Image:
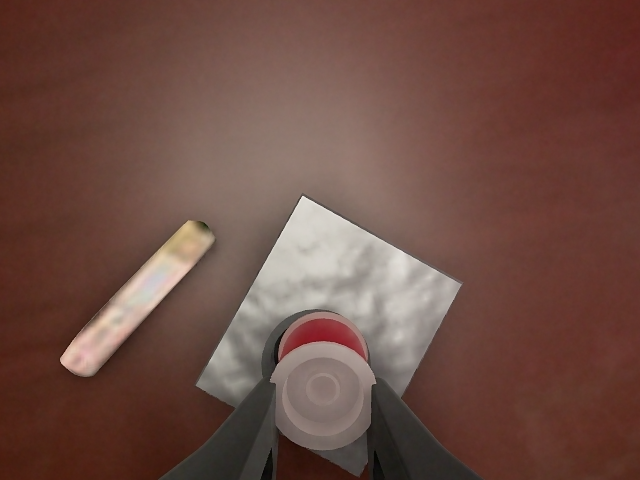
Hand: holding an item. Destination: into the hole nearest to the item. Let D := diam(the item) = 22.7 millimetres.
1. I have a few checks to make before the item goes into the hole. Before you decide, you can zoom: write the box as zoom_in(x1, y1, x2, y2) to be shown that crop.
zoom_in(190, 270, 380, 460)
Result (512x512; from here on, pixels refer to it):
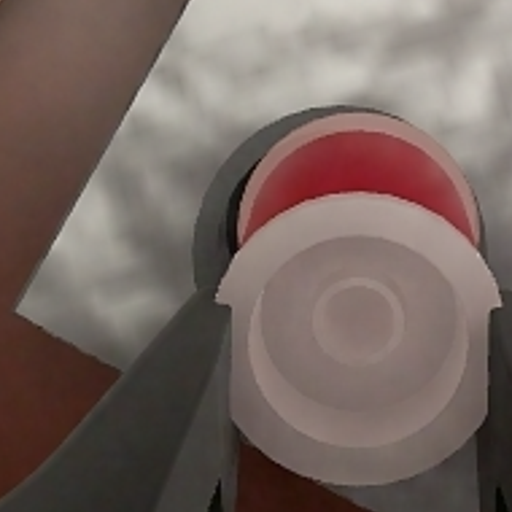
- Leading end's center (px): (358, 227)
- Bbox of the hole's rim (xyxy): [216, 129, 462, 378]
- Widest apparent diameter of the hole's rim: 251 px
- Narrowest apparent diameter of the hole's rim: 245 px
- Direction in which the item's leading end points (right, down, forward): [0.01, -0.10, 1.00]
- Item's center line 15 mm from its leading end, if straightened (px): (364, 258)
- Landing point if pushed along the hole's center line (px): (355, 214)
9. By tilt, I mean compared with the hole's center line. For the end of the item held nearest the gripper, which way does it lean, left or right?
left
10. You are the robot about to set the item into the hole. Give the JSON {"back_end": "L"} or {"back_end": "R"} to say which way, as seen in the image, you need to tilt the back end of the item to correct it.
{"back_end": "R"}
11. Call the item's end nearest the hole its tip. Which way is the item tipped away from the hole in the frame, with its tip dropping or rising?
rising
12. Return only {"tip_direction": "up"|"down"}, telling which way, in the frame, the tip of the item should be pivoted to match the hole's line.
{"tip_direction": "down"}
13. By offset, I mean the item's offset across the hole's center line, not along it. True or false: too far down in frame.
False
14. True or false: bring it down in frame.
True
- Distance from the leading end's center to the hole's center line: 4 mm
